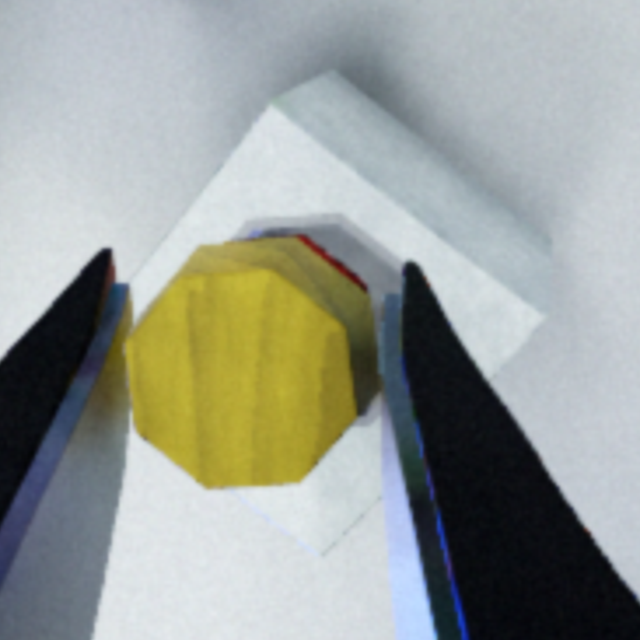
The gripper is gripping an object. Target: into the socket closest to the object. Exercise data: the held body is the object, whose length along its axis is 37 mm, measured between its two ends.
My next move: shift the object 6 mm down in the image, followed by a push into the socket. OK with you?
Not yet. Swing the object's rear end 9 deg left and 12 deg down in the image, pivoting on its leading end. Then make that move, and push it straight in.
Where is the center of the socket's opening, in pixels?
(308, 325)
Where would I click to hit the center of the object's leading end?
(276, 329)
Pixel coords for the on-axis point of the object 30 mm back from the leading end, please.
(248, 369)
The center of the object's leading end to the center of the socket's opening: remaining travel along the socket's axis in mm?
21 mm
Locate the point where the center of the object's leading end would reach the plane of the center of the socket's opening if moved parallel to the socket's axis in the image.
(315, 279)
